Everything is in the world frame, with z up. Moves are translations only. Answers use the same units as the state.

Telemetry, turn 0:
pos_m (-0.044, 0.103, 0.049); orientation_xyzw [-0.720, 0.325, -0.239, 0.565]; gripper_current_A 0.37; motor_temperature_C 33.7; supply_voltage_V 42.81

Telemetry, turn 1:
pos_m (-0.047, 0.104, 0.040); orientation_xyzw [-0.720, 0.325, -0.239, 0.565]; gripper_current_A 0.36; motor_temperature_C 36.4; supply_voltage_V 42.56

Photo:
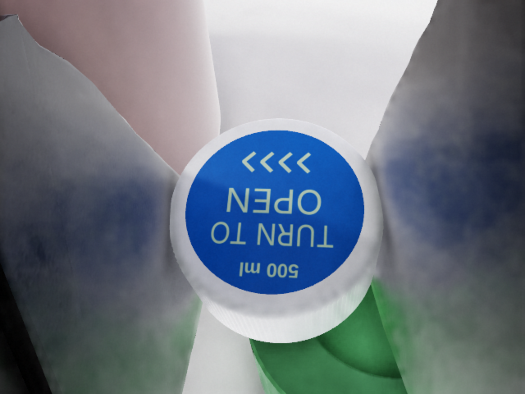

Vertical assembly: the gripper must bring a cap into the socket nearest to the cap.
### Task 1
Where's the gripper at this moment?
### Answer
(-0.047, 0.104, 0.040)
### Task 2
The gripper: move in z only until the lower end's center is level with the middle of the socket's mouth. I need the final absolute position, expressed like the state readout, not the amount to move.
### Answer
(-0.047, 0.104, 0.023)
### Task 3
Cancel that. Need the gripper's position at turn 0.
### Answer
(-0.044, 0.103, 0.049)
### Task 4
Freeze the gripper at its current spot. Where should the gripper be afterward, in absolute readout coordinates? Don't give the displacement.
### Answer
(-0.047, 0.104, 0.040)
